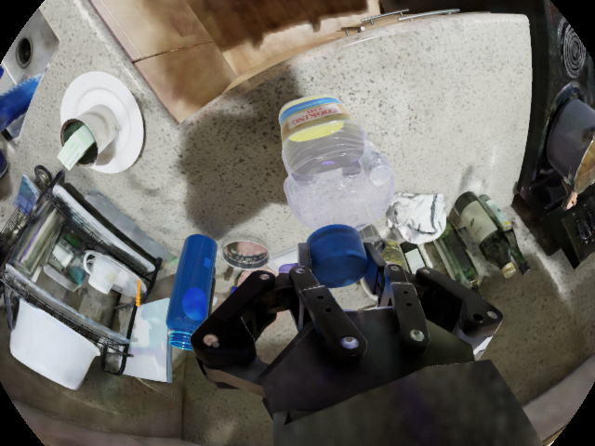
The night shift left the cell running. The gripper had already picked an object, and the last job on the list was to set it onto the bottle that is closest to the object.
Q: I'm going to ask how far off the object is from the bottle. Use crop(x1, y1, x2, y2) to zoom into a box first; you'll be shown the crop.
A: crop(250, 140, 440, 330)
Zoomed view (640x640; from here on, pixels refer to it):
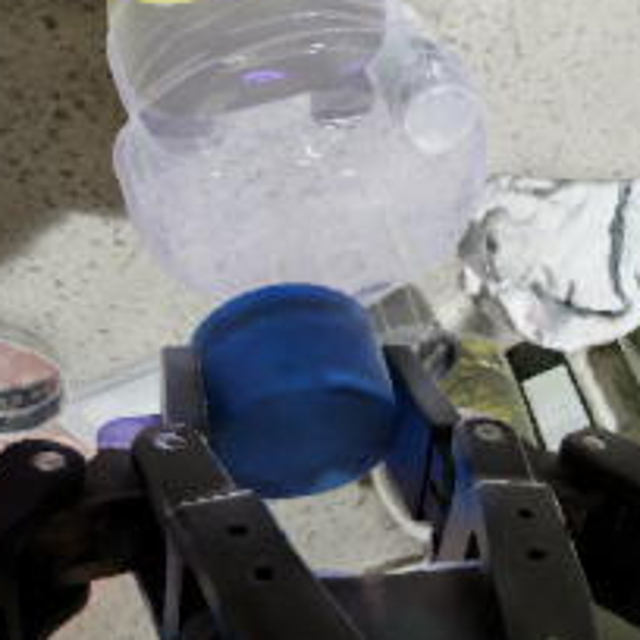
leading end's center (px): [280, 347]
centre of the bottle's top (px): [365, 326]
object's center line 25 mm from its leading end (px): [298, 443]
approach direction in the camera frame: [-0.07, -0.72, 0.69]
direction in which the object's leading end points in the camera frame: [-0.05, -0.71, 0.70]
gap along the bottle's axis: 7.0 mm
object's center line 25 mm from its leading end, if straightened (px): [301, 443]
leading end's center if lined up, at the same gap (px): [372, 349]
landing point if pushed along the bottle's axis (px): [275, 322]
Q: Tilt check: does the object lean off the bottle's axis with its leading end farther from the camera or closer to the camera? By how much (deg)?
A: farther, 1.0°
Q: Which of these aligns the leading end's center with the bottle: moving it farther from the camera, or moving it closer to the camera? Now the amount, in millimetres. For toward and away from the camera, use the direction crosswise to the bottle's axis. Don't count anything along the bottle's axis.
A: farther, 10.1 mm
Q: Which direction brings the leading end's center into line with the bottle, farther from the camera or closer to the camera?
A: farther
